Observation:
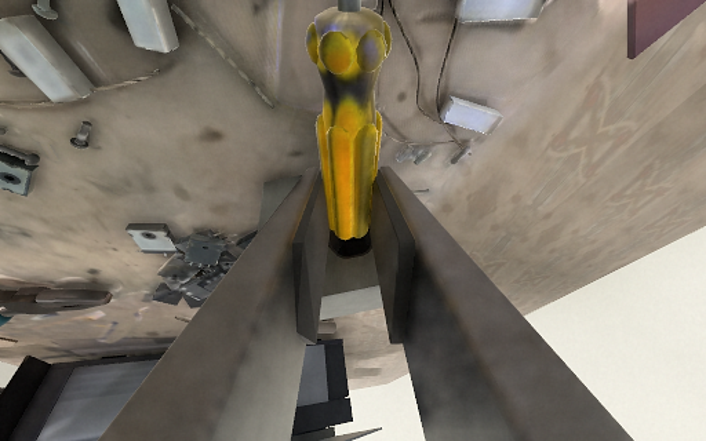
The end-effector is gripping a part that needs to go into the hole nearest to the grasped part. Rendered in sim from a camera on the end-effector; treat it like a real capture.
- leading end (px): (349, 226)
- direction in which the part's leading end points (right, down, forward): [-0.01, 0.63, 0.77]
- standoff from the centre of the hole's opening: 6 mm
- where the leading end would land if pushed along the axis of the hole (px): (351, 234)

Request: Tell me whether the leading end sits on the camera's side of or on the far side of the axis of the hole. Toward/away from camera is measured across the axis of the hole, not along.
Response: far side

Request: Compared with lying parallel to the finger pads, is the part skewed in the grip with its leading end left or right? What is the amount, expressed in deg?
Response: left, 0.6 deg

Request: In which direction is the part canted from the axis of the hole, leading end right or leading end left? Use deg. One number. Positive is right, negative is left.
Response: -6.4

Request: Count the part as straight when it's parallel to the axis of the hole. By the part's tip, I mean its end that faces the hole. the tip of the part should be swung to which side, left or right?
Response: right

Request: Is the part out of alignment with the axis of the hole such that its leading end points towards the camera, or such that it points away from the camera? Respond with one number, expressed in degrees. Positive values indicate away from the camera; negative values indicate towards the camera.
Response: 1.5

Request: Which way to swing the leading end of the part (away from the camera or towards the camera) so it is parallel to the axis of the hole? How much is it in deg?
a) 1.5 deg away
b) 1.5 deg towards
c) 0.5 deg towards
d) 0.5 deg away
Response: b
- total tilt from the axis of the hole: 6.5 deg
